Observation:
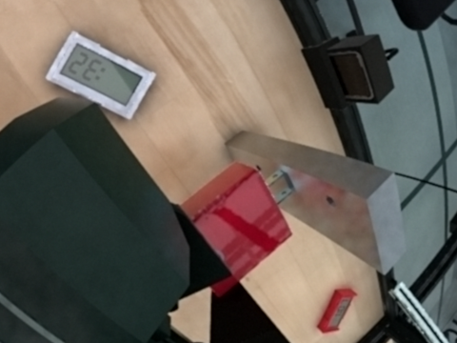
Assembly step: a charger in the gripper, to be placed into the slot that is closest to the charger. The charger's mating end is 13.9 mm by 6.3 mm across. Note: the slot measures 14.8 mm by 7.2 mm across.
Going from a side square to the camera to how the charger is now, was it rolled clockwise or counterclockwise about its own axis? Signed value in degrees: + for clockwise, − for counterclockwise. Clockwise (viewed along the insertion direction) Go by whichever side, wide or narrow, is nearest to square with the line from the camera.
33
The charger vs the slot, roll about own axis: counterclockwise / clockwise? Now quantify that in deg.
0 deg
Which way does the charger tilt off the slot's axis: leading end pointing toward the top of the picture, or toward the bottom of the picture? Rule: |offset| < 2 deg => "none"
none
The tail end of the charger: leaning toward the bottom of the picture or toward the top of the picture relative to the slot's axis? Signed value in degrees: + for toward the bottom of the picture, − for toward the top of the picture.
1
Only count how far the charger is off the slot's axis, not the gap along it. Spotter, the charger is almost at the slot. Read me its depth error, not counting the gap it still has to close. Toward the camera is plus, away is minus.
-2.7 mm
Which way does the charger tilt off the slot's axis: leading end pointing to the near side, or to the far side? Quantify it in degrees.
2 deg to the far side
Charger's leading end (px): (285, 181)
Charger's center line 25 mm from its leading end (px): (252, 208)
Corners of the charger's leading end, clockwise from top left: (277, 170), (284, 172), (293, 191), (286, 188)
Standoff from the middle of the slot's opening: 0.4 mm
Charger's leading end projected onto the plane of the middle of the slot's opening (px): (286, 180)
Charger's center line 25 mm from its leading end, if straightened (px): (252, 208)
